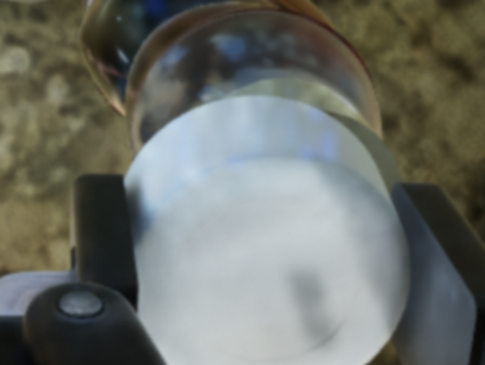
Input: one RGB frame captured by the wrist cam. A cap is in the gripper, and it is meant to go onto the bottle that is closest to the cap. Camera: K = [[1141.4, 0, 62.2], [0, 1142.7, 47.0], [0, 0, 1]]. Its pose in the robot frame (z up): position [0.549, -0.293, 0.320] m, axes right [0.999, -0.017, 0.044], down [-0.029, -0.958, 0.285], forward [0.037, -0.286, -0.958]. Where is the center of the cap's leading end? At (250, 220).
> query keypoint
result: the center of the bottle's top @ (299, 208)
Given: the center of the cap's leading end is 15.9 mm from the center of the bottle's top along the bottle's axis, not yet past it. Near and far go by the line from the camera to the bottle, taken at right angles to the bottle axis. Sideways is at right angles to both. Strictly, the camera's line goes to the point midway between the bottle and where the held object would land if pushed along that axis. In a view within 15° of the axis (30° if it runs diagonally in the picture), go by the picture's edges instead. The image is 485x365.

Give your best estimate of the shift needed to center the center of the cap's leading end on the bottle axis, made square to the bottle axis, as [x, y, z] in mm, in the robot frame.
[11.7, -5.7, 0.0]
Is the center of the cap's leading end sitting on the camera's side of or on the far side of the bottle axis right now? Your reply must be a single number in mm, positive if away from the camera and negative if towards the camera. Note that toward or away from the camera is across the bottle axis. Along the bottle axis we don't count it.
-10
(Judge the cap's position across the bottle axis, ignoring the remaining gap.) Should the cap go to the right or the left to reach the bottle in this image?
The right
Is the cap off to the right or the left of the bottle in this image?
The left
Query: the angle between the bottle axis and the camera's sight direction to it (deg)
28 degrees
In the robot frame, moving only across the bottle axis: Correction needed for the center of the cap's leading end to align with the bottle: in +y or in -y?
-y
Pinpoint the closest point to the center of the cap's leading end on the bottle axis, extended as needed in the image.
(324, 252)
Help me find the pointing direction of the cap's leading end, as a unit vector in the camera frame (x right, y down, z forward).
[0.03, -0.31, 0.95]
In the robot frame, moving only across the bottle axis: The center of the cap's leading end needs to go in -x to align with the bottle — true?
no
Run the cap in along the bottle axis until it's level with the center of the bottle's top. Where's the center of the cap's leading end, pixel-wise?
(230, 179)
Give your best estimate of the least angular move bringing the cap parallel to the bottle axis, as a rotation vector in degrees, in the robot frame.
[-2, 4, 0]
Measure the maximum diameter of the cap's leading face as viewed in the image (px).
271 px
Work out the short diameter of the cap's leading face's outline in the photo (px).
241 px
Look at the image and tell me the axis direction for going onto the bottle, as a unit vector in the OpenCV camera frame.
[-0.04, -0.29, 0.96]
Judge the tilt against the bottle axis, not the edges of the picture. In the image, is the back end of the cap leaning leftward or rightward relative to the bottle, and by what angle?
Leftward, 4°
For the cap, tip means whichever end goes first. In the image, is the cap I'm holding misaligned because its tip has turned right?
Yes
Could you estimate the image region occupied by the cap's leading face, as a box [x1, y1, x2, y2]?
[115, 94, 386, 338]
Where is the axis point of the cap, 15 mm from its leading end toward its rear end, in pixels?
(263, 269)
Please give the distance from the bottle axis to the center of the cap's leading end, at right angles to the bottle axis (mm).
13 mm
